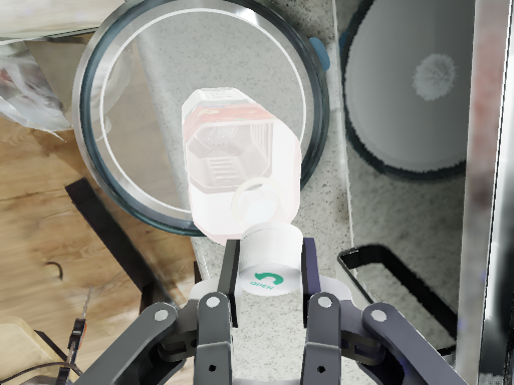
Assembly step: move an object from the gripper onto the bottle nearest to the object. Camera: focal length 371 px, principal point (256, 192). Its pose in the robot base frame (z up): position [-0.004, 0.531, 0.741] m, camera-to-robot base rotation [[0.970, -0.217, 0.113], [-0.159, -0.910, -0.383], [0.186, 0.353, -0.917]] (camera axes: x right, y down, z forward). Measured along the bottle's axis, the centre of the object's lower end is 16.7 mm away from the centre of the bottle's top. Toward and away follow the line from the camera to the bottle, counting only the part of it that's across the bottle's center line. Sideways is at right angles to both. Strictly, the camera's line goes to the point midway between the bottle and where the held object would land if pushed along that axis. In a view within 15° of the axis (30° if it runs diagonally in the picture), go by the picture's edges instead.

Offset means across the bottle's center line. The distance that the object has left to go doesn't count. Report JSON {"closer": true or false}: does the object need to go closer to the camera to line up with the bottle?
{"closer": true}
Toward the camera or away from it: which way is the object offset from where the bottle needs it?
Away
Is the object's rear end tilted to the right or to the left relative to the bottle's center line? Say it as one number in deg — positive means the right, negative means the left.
-21
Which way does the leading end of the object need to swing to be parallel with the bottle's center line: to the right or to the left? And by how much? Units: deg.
21° left
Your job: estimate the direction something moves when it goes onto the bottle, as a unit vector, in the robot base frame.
[0.00, 0.00, -1.00]
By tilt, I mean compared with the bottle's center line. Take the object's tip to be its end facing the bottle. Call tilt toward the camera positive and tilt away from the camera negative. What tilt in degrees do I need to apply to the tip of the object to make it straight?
-20°
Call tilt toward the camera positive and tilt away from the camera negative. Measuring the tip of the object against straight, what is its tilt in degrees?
+20°
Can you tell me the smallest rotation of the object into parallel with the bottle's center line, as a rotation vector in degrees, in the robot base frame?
[-24, 16, 0]
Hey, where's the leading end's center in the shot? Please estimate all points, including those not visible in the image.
(271, 239)
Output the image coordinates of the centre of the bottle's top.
(264, 220)
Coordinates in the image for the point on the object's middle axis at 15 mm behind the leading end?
(271, 266)
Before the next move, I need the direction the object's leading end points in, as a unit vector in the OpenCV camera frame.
[0.03, -0.73, 0.68]
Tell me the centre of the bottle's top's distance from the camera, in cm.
19.7 cm
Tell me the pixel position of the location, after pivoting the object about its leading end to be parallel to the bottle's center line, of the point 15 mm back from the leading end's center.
(279, 255)
